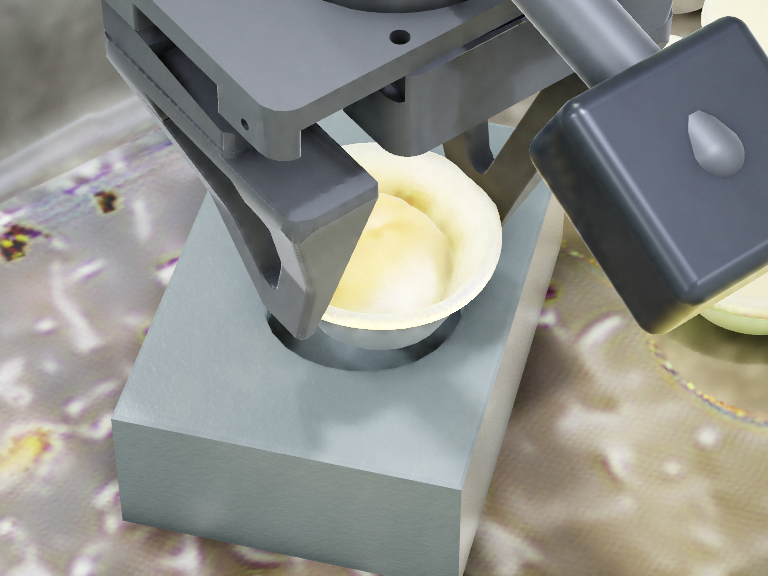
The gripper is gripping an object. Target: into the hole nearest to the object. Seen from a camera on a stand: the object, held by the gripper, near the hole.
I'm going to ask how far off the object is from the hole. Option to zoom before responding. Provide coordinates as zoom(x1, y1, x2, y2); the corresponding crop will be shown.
zoom(170, 130, 580, 540)
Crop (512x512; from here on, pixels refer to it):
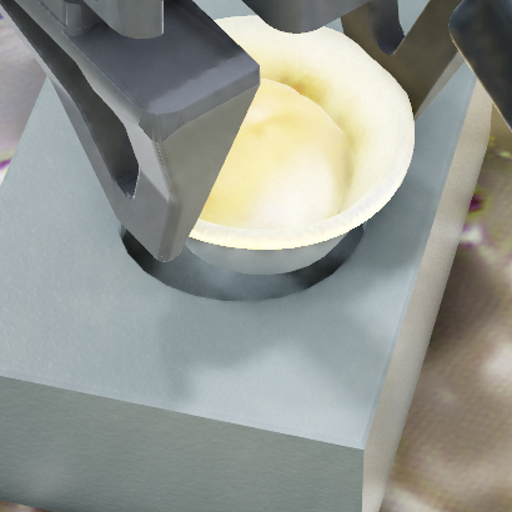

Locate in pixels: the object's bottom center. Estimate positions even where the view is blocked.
(260, 208)

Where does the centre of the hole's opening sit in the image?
(241, 203)

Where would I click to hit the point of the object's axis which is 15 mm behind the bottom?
(261, 152)

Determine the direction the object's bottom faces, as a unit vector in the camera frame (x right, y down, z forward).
[-0.02, 0.66, 0.75]

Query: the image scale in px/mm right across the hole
5.5

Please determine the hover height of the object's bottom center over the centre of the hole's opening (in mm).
2.3

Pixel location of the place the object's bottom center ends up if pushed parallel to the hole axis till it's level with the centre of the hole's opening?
(260, 217)

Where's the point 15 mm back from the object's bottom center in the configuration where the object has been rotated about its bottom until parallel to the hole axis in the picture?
(260, 151)

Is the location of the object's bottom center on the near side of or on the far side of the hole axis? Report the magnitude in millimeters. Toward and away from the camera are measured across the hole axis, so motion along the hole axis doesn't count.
3.2 mm to the near side

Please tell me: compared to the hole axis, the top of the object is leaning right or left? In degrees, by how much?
1° right
